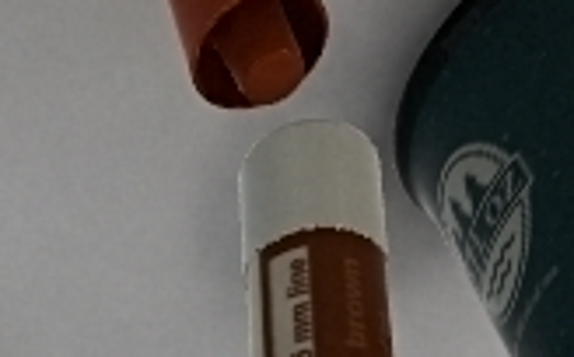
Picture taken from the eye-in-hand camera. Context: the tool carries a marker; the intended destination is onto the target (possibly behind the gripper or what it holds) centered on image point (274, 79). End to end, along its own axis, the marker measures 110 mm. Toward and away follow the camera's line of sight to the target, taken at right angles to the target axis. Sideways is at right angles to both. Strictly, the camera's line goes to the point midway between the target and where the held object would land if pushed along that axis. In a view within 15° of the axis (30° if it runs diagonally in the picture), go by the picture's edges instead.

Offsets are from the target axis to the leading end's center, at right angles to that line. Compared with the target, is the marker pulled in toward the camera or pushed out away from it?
Pushed out
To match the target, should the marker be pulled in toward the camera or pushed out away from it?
Pulled in
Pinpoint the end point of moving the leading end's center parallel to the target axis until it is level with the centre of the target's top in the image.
(280, 109)
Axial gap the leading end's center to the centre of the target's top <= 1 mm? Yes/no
No
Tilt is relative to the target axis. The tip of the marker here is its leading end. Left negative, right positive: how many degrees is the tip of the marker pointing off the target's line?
16.5°
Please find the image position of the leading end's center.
(308, 166)
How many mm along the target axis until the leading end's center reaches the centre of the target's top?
10 mm
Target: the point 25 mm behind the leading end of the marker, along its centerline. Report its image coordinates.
(320, 329)
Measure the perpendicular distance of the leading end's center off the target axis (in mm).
5 mm
